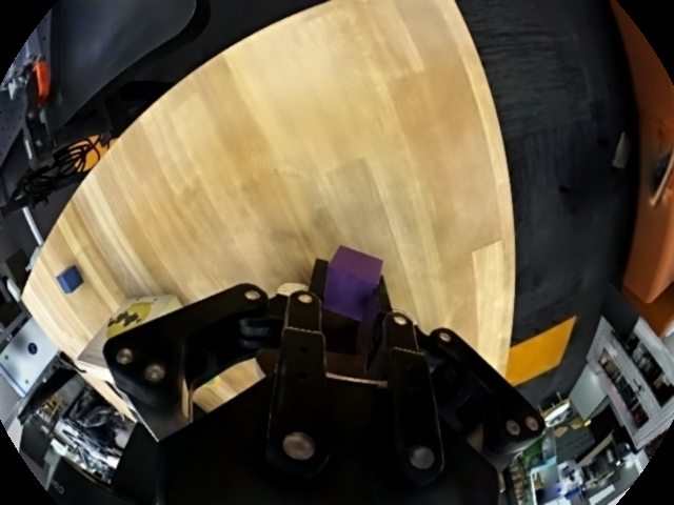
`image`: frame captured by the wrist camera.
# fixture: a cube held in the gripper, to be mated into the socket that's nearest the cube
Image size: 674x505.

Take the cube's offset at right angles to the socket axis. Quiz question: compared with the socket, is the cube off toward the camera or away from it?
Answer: Away from it

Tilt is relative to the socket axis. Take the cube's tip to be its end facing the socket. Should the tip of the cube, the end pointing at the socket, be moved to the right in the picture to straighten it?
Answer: Yes

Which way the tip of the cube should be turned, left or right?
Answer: It should be turned to the right.

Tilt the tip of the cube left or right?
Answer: Right

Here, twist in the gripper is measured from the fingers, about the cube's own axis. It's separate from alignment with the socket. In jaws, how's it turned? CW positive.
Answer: +11.6°

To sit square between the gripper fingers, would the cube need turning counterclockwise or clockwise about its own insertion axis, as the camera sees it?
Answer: Counterclockwise

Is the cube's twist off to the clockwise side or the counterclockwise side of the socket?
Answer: clockwise

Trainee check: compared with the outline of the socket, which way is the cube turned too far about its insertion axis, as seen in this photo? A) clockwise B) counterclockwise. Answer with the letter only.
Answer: A

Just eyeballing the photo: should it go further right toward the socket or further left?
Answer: It should go further left.

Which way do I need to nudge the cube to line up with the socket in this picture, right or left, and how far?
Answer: Left, 1.0 mm

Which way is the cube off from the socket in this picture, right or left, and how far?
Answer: Right, 1.0 mm
